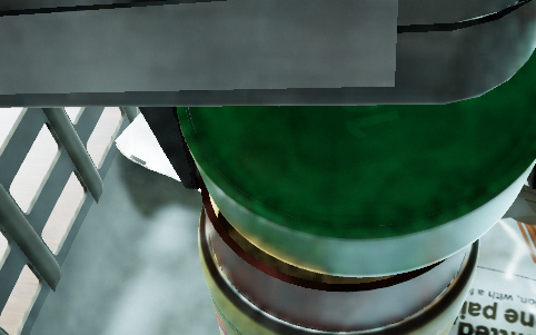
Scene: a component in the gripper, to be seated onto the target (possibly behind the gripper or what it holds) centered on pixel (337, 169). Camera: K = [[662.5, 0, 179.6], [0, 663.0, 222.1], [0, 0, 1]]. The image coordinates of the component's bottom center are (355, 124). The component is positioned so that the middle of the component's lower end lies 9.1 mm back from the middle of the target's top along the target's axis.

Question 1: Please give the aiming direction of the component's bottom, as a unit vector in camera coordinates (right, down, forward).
[0.23, 0.40, 0.89]

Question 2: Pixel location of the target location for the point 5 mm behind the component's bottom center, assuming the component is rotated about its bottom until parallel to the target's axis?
(357, 107)

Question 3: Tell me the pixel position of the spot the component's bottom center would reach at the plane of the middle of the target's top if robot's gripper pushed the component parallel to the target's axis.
(353, 152)

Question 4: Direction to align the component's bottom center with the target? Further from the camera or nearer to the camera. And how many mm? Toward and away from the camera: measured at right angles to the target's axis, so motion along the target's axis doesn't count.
5 mm nearer

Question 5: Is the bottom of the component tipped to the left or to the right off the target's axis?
right

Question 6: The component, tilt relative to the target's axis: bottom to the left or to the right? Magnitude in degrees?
3° right

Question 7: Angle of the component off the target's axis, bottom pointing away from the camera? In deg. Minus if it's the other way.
10

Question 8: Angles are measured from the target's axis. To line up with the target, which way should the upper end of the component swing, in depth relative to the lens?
Away from the lens
